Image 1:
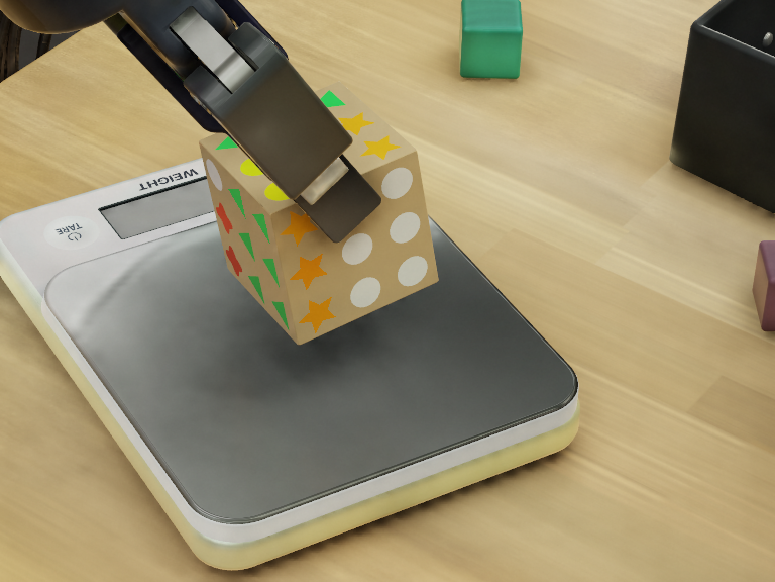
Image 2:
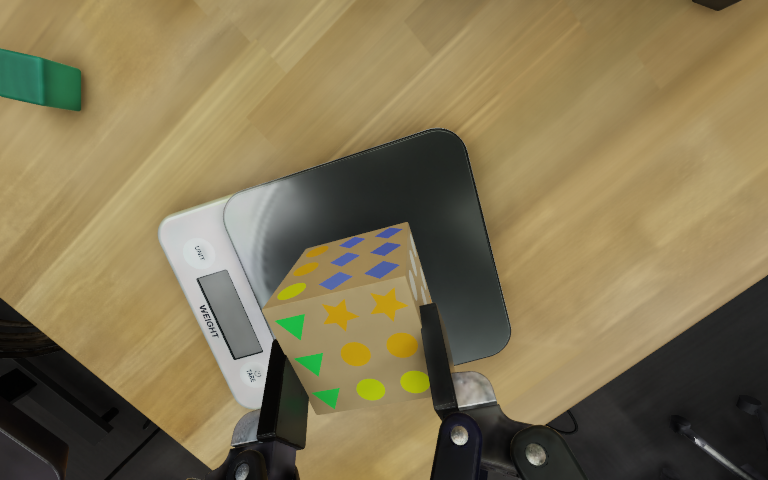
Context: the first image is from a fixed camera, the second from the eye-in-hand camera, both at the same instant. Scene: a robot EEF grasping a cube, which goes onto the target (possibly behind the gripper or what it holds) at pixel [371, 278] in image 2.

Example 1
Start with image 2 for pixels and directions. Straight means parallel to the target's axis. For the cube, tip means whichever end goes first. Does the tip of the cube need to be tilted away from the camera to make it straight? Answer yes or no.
yes
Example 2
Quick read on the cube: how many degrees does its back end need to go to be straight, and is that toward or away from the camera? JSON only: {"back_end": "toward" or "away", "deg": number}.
{"back_end": "toward", "deg": 10}
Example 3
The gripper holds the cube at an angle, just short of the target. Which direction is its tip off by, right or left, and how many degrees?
Right, 2 degrees
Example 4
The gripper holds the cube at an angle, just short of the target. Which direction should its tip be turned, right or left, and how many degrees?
Left, 2 degrees
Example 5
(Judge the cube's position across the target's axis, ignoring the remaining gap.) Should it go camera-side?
No.
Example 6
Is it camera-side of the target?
Yes.
